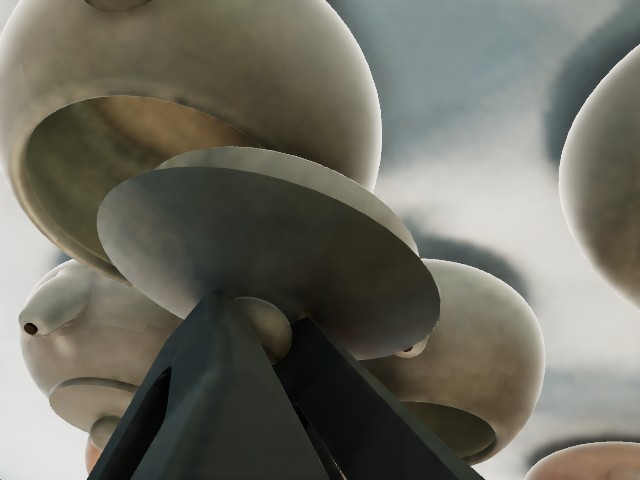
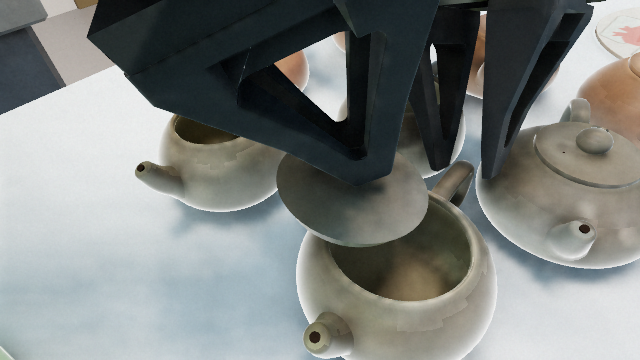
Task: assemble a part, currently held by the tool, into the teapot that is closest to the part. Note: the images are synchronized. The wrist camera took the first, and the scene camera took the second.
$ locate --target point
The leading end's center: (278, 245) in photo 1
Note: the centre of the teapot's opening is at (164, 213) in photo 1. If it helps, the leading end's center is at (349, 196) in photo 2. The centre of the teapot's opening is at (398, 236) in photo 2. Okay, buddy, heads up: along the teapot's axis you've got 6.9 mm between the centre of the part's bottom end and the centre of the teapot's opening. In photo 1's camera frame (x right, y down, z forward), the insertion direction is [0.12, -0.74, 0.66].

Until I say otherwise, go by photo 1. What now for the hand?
Tilt the part's rear end 3.4° to the right and 9.3° toward the viewer, pivoting on its leading end. Shift the part 21 mm to the left and 9 mm away from the viewer. Then guide it straight in.
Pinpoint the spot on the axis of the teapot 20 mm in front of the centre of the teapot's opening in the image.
(128, 298)
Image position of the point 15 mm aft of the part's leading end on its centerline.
(254, 320)
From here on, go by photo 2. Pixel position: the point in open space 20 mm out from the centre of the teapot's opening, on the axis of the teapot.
(403, 201)
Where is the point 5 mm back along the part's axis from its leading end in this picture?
(351, 187)
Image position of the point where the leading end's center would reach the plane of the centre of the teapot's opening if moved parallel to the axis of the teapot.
(349, 207)
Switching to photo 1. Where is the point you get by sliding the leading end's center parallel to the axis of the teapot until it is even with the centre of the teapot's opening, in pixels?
(284, 217)
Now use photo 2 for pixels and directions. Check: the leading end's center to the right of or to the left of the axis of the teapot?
Left
